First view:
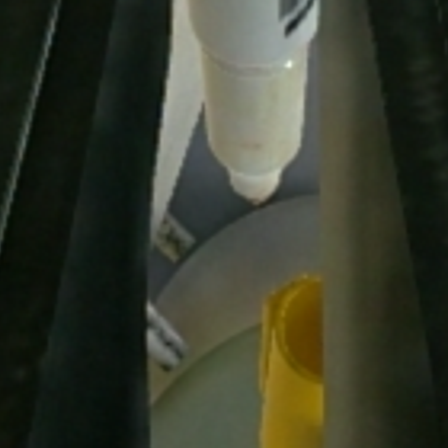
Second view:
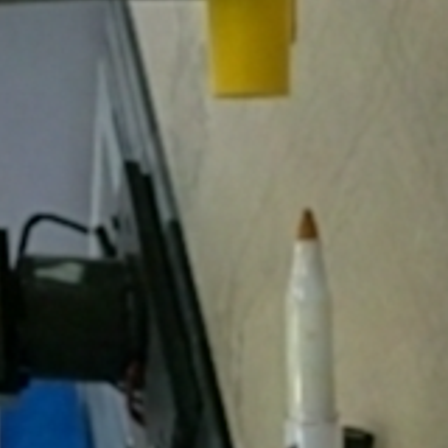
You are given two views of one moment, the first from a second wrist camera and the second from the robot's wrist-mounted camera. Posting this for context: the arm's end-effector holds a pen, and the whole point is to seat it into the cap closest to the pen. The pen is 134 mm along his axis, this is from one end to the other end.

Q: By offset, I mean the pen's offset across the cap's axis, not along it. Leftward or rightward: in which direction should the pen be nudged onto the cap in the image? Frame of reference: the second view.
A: Leftward
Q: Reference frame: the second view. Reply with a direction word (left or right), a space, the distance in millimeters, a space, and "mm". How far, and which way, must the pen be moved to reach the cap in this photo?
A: left 7.7 mm
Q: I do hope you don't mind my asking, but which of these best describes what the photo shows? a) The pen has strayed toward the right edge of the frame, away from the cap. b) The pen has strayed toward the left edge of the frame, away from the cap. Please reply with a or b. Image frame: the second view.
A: a
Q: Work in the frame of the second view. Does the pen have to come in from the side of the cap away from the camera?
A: Yes
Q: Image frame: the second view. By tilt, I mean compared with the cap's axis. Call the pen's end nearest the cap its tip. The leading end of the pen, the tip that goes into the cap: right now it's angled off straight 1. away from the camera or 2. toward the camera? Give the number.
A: 2
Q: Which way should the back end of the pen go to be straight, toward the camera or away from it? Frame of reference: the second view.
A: Toward the camera, by 2°.
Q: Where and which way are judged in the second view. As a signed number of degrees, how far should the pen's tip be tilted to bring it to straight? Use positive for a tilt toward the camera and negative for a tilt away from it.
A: -2°
